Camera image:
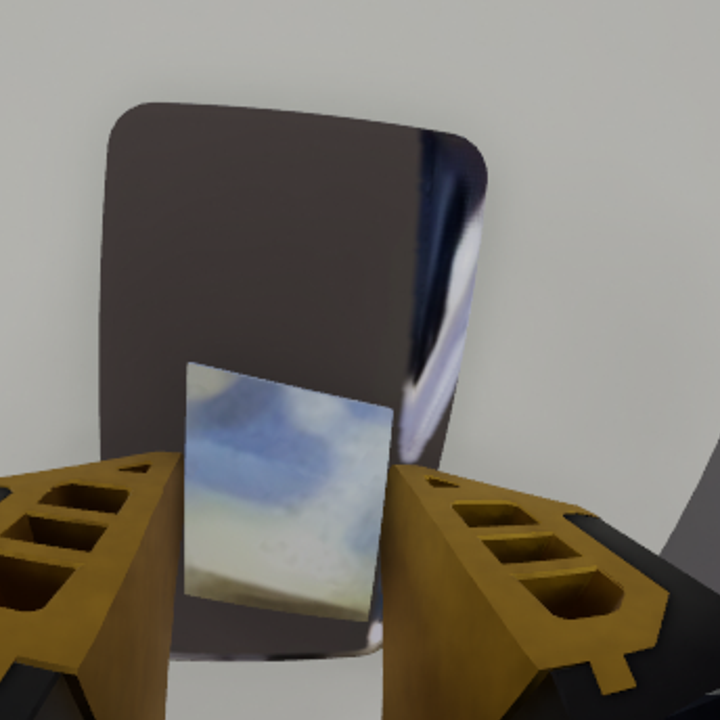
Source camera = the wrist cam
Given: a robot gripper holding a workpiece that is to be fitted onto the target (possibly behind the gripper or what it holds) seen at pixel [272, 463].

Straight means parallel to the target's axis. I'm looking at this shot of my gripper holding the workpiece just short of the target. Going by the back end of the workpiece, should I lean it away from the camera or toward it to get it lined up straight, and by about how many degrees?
Away from the camera, 19°
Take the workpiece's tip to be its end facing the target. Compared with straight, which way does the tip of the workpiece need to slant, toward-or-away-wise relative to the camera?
Toward the camera
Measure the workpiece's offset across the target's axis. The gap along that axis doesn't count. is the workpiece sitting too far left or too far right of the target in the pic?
too far right
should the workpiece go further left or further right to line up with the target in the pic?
further left
